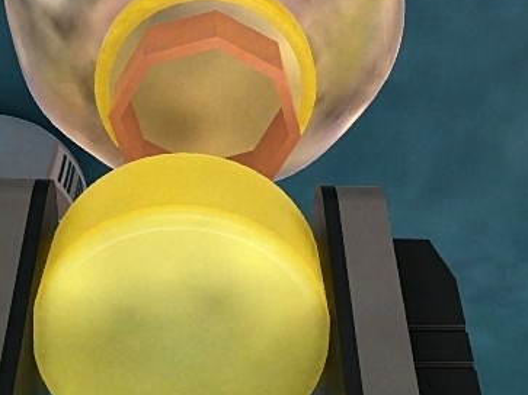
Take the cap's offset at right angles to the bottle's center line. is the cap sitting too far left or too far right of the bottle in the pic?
too far left

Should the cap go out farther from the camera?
No

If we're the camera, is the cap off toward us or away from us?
away from us

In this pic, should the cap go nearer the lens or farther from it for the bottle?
Nearer
